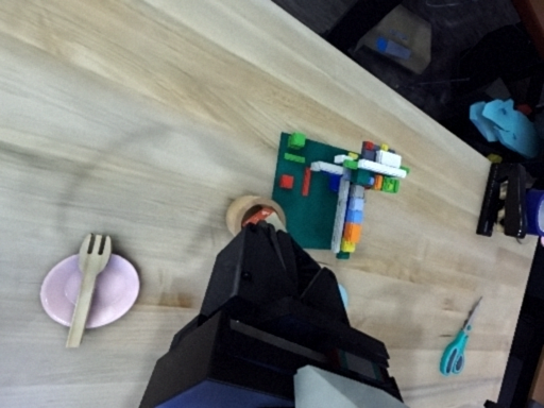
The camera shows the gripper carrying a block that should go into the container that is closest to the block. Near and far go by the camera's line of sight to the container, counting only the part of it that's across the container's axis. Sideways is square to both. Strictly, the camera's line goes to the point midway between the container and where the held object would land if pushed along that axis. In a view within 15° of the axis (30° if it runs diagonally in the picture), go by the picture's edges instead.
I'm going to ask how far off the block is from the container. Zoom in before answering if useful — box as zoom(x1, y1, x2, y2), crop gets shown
zoom(210, 190, 320, 300)
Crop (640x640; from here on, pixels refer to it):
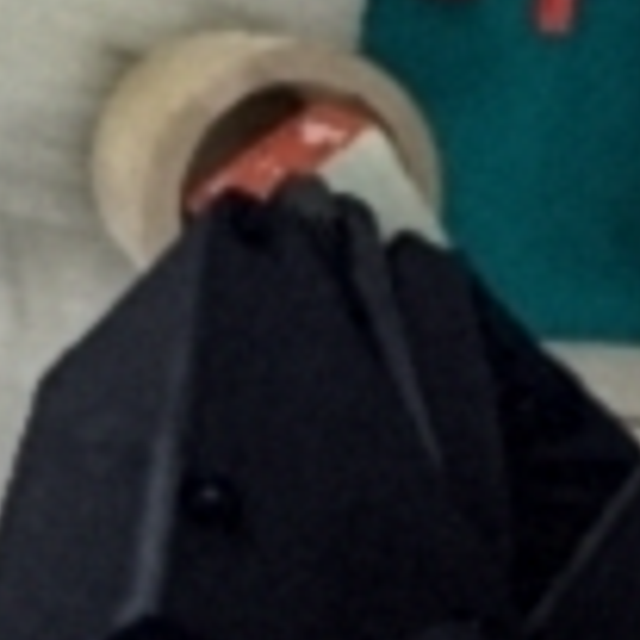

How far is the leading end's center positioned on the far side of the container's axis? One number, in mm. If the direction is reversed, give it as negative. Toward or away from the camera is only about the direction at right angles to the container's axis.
-0.4

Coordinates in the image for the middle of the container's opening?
(300, 202)

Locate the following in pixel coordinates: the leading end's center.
(293, 217)

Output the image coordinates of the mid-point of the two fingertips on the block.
(394, 205)

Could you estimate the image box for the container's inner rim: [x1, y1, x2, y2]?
[181, 82, 410, 321]

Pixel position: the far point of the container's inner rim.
(395, 256)

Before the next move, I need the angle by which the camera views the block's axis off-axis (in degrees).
22°

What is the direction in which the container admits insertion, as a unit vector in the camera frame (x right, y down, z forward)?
[-0.36, -0.08, 0.93]

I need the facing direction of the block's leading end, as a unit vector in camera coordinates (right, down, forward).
[-0.37, -0.08, 0.93]

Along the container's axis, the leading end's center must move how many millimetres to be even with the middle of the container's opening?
Hard to tell from this far: probably 0 to 13 mm. A closer look would settle it.

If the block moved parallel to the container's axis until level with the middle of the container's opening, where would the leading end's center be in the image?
(290, 215)
